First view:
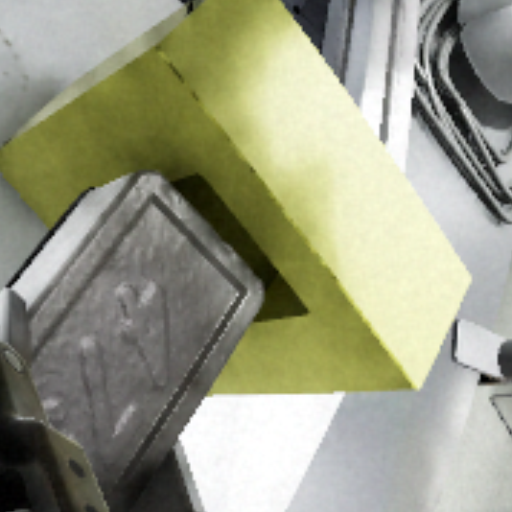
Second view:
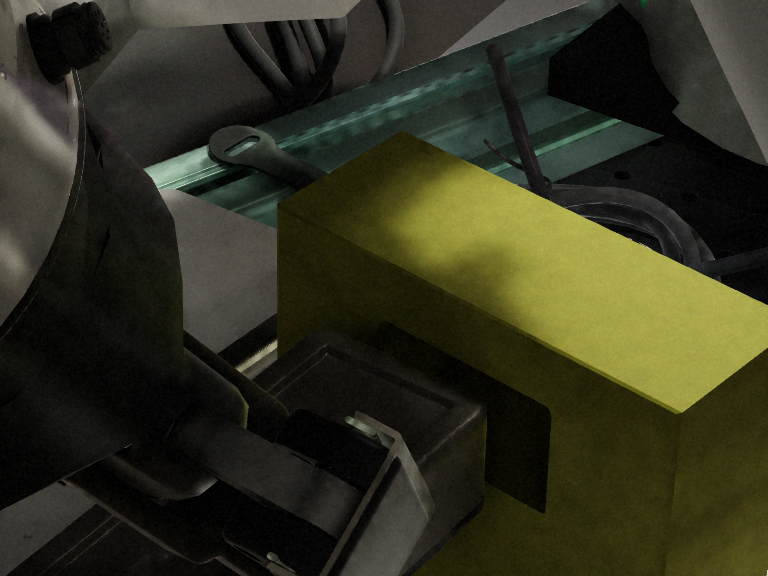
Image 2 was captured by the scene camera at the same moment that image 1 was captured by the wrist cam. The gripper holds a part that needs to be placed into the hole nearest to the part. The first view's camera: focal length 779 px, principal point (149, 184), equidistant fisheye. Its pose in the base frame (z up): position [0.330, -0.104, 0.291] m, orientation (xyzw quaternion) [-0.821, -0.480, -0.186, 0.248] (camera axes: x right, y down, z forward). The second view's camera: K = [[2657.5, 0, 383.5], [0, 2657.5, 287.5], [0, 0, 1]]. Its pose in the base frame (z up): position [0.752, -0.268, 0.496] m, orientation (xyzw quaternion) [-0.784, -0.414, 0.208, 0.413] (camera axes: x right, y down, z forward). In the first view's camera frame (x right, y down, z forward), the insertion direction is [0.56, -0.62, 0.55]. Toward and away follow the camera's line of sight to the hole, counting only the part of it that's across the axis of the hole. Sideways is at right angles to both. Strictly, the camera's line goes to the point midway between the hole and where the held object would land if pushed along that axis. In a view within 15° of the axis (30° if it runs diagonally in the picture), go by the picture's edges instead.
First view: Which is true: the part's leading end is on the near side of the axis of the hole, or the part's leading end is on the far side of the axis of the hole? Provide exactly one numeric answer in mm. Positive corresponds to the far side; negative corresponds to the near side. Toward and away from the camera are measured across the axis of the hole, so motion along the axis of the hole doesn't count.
-2.4
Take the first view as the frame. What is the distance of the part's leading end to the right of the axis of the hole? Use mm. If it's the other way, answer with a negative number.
-12.4
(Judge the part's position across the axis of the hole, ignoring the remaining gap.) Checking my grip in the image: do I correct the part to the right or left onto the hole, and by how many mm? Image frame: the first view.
Right, 12.4 mm
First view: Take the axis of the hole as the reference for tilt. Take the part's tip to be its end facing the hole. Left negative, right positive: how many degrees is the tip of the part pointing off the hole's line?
-4°
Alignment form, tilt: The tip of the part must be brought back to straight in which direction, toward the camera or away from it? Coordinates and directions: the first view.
The tip must be brought back 3° away from the camera.
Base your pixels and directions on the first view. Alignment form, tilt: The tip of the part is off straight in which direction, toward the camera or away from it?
The tip is off straight by 3° toward the camera.
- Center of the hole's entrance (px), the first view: (222, 254)
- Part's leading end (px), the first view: (182, 231)
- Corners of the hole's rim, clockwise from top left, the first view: (133, 194), (197, 168), (312, 314), (241, 324)
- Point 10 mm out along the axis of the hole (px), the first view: (202, 278)
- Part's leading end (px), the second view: (407, 407)
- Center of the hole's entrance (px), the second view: (459, 414)
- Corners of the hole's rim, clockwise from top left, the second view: (375, 315), (552, 409), (544, 515), (373, 419)
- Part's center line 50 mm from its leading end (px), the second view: (273, 523)
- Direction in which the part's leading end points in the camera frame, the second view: [0.59, -0.48, 0.65]
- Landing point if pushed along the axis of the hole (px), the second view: (418, 399)
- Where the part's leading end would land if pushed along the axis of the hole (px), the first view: (189, 222)
